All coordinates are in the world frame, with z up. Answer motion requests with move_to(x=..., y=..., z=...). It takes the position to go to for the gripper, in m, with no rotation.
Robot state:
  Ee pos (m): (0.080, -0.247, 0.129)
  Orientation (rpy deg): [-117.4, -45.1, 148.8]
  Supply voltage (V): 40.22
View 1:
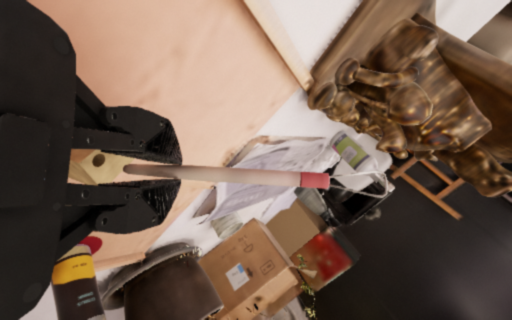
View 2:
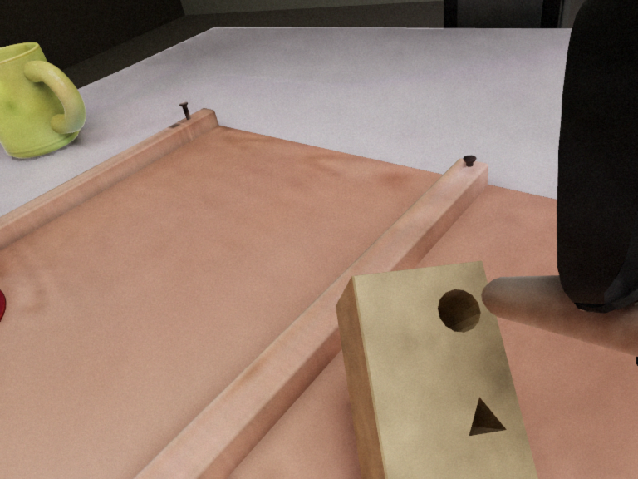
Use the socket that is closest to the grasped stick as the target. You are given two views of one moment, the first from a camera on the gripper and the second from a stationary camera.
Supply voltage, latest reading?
40.22 V
